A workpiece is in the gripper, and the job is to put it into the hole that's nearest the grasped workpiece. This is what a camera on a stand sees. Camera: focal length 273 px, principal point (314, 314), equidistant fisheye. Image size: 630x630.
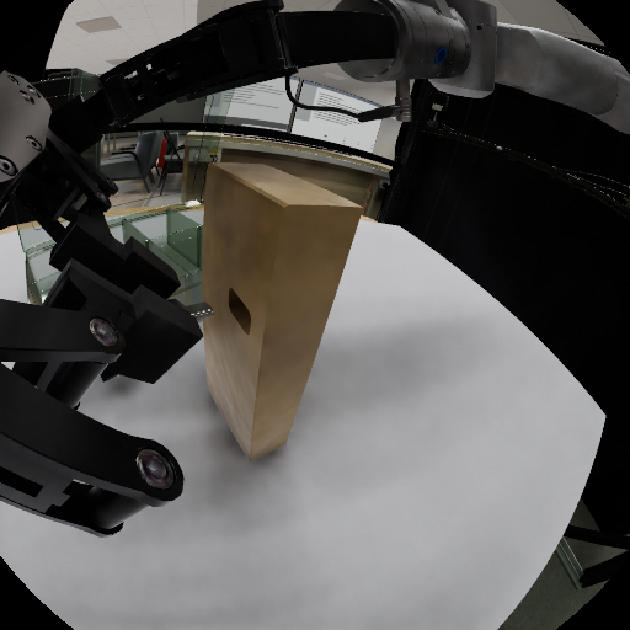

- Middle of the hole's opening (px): (238, 310)
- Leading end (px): (209, 308)
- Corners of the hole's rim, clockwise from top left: (229, 284), (251, 314), (249, 338), (228, 307)
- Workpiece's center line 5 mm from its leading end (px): (192, 312)
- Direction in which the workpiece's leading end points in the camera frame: [0.77, -0.23, 0.59]
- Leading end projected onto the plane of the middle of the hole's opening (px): (235, 302)
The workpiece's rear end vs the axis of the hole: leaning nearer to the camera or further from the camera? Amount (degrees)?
Further, 0.1°
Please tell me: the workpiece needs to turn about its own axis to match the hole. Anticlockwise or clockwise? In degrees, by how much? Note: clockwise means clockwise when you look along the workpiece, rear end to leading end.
Clockwise, 18.7°
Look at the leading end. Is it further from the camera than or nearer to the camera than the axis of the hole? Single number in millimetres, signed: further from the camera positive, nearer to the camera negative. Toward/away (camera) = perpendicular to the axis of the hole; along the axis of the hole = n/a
+1
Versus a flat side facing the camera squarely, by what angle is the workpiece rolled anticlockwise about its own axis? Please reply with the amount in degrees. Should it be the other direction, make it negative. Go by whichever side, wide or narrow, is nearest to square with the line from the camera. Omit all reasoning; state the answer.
-20.8
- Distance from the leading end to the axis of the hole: 3 mm
